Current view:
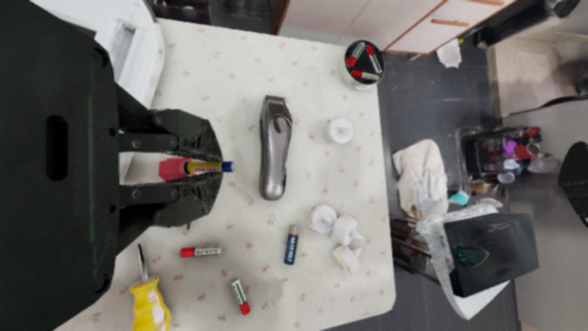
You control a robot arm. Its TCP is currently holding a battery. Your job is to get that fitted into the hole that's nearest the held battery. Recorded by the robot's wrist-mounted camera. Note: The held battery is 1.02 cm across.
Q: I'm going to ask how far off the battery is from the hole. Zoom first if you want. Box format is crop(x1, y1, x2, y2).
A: crop(140, 110, 240, 210)
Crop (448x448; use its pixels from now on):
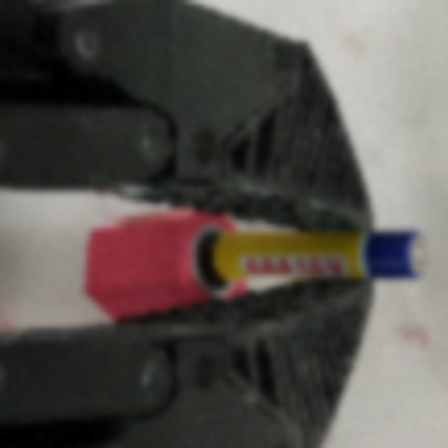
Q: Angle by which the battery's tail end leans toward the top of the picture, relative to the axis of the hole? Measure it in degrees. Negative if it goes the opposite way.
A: -6
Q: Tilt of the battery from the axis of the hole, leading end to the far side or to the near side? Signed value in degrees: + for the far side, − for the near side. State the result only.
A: 2
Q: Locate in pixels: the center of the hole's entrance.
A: (215, 260)
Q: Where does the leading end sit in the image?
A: (227, 255)
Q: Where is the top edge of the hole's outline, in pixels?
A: (211, 230)
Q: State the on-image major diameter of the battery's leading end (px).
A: 49
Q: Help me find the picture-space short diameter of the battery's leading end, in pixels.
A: 31
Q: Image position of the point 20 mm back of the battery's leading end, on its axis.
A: (313, 255)
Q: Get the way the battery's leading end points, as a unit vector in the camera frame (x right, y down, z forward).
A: [-0.98, 0.01, 0.18]
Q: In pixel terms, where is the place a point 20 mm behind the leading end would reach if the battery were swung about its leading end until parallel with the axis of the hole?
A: (313, 244)
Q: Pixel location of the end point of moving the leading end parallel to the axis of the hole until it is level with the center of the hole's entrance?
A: (210, 258)
